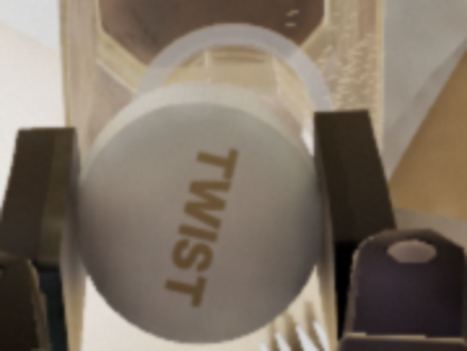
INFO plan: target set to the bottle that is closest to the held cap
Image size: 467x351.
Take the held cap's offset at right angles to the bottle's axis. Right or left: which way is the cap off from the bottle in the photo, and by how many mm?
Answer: Left, 5.9 mm
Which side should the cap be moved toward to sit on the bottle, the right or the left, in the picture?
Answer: right
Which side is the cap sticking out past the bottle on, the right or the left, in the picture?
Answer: left
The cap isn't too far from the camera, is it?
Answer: No, it isn't.
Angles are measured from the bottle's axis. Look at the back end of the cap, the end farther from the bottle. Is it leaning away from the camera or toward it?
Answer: Toward it
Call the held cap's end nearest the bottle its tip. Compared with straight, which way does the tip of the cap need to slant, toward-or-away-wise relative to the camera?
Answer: Toward the camera
